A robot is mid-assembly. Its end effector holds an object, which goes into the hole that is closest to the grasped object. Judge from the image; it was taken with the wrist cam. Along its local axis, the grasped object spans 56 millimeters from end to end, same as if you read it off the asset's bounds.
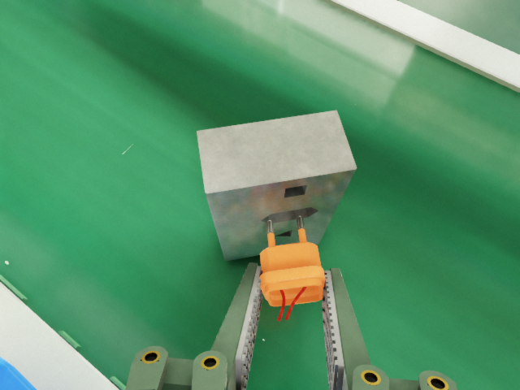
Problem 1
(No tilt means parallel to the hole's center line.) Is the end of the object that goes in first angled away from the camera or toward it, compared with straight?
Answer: away
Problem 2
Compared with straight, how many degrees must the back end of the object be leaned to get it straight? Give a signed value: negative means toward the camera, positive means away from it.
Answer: +9°
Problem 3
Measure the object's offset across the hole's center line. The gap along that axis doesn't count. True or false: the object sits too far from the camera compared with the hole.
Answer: False
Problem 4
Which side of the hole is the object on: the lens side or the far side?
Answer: the lens side
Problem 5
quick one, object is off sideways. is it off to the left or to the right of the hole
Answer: to the left
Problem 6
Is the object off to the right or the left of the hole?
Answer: It's off to the left.
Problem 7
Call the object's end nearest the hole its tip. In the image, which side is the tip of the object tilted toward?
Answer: Right
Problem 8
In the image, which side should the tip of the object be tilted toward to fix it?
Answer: Left
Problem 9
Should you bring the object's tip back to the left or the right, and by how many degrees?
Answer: The left, 5°
